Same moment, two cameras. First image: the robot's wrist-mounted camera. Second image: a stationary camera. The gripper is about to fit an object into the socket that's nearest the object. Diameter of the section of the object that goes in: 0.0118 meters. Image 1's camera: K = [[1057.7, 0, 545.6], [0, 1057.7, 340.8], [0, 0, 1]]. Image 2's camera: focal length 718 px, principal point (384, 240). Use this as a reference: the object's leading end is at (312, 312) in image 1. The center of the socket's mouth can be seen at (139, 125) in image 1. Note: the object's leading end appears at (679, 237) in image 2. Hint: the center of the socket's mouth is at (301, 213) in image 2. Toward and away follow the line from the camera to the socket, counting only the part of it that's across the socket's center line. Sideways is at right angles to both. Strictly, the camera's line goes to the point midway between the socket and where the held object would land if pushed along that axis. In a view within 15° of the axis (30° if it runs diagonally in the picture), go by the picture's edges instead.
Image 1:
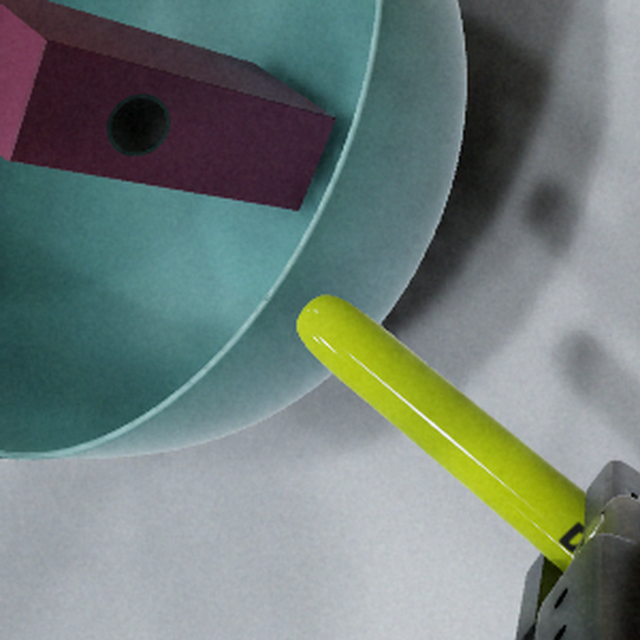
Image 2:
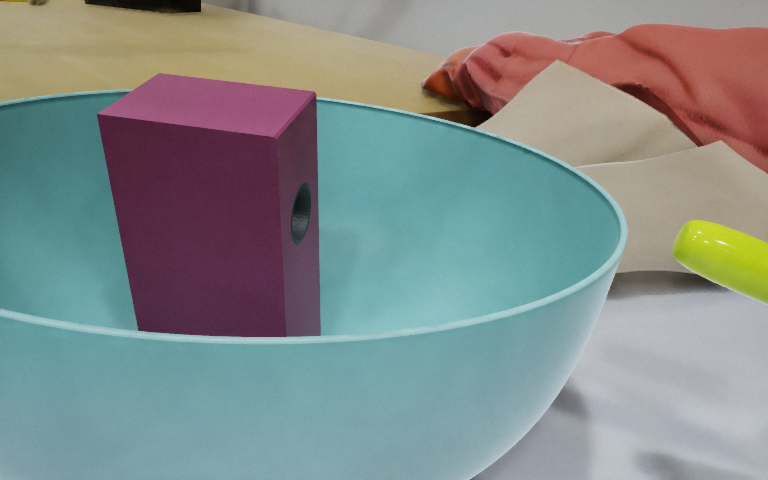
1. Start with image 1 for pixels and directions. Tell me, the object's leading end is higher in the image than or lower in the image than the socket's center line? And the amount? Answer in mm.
Lower, 6.2 mm

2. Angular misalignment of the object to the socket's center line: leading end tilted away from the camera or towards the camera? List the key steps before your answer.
If it were straight, the object would be seen about 47° from end-on
It's seen about 62° from end-on
Its rear end leans 62 - 47 = 15° away from the camera, so its leading end points towards the camera
So: Towards

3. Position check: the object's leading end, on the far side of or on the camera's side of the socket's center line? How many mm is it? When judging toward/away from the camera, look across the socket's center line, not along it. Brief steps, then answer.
Image 1: leading end at (312, 312), socket at (139, 125)
Image 2: leading end at (679, 237), socket at (301, 213)
Let g be the gap along the axis, d the offset away from image 1's camera, and s the offset downward in image 1
s ≈ 6.2 mm
In image 1 it looks 41.6 mm out along the axis: 0.57 g + 0.82 d - 0.02 s = 41.6
In image 2 it looks 79.0 mm out along the axis: 0.96 g + 0.03 d - 0.29 s = 79.0
Solving: g = 84.4 mm, d = -7.8 mm
So: Camera's side, 7.8 mm
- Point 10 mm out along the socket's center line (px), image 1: (160, 143)
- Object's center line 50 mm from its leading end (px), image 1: (522, 486)
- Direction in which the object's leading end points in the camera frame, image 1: [-0.76, -0.58, 0.30]
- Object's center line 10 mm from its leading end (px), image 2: (725, 256)
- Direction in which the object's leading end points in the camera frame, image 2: [-0.91, -0.40, 0.13]
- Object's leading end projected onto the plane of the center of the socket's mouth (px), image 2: (297, 183)
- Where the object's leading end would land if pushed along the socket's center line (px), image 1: (97, 126)
